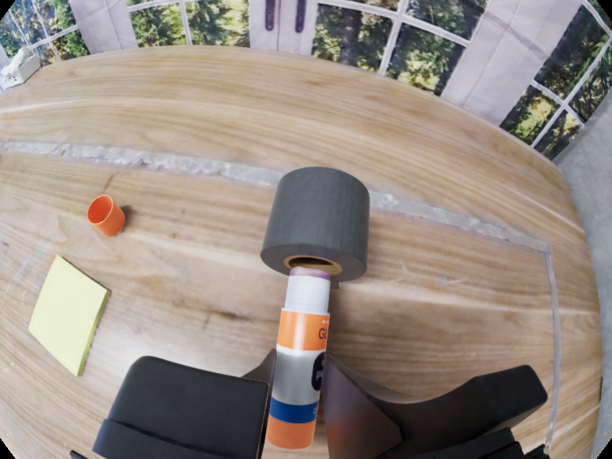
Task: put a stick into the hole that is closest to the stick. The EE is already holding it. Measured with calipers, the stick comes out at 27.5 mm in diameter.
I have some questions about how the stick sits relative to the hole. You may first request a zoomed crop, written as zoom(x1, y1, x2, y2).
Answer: zoom(200, 210, 430, 440)
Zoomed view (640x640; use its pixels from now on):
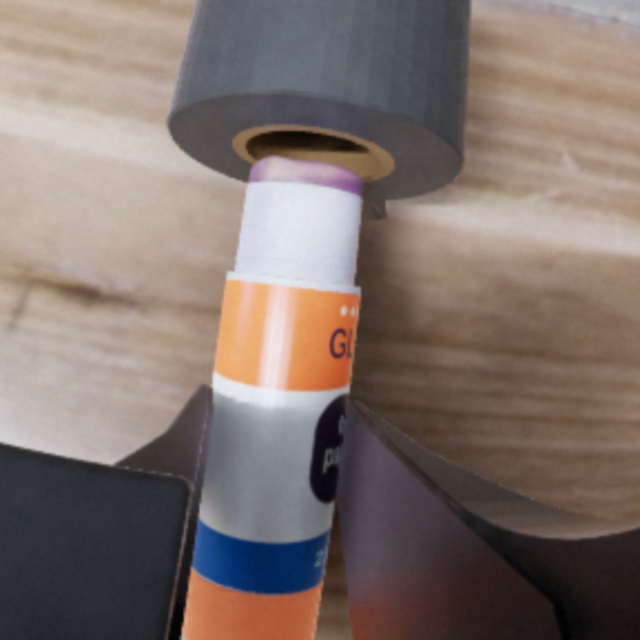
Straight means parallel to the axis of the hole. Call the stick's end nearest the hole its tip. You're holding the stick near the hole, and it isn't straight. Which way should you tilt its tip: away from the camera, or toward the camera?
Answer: away
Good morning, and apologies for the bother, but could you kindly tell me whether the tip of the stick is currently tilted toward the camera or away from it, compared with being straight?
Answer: Toward
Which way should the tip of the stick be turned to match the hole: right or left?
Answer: Right
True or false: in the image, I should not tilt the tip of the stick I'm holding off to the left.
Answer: True
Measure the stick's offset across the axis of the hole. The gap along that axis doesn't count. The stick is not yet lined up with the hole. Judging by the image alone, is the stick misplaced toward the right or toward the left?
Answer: Toward the left
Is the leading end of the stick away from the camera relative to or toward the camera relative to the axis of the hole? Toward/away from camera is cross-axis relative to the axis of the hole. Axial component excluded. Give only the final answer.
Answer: away
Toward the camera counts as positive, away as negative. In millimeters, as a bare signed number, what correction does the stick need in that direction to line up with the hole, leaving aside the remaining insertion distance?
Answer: 3.7
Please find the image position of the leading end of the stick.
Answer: (307, 166)
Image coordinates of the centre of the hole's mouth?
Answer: (313, 157)
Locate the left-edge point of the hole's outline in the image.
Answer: (245, 146)
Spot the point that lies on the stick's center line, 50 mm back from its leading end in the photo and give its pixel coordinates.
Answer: (278, 404)
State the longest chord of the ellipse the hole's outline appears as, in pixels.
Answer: 137 px
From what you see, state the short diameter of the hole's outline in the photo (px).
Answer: 45 px
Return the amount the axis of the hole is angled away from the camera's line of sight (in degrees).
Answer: 70.9 deg
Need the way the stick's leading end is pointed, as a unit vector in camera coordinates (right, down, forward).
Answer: [0.12, -0.93, 0.34]
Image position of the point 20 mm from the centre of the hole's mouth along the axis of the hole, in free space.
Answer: (298, 251)
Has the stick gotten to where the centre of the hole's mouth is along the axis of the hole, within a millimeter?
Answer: yes
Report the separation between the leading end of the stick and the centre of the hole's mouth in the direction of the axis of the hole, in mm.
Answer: 1.0 mm
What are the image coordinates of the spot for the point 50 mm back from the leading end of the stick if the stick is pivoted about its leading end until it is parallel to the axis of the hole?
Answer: (269, 405)
